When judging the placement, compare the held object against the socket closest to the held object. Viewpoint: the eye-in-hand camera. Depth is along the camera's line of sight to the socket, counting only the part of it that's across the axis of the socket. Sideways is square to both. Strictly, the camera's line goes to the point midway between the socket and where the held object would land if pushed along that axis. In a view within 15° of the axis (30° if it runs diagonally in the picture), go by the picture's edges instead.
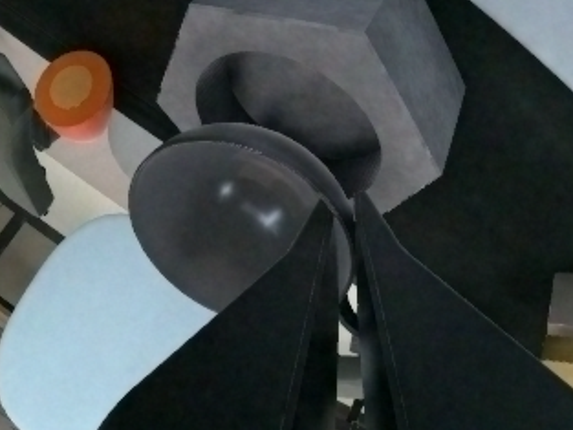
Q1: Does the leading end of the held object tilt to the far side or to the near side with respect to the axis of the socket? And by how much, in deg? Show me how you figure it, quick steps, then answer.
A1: If it were straight, the held object would be seen about 57° from end-on
It's seen about 40° from end-on
Its tail end leans 57 - 40 = 17° to the near side, so its leading end points to the far side
Answer: 17 degrees to the far side
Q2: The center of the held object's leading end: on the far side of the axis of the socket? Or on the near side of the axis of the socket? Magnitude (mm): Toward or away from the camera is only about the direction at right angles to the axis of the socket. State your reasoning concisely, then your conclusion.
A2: Leading end at (273, 177), socket at (283, 134)
Gap along the axis ≈ 4.8 mm
Pushed straight in, it lands at (281, 163)
Its miss has a component of 25.4 px to the far side
Scale that way ≈ 2.42 px/mm
Offset = 25.4 / 2.42 = 10.5 mm
Answer: 10.5 mm to the far side
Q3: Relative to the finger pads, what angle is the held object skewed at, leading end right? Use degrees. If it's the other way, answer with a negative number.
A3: 13
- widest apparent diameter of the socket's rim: 205 px
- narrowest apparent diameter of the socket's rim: 124 px
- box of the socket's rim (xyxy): [195, 51, 381, 201]
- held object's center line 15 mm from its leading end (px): (252, 213)
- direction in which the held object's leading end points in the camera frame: [0.26, -0.54, 0.80]
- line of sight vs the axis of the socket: 52 degrees
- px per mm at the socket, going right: 4.2
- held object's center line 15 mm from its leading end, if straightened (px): (246, 224)
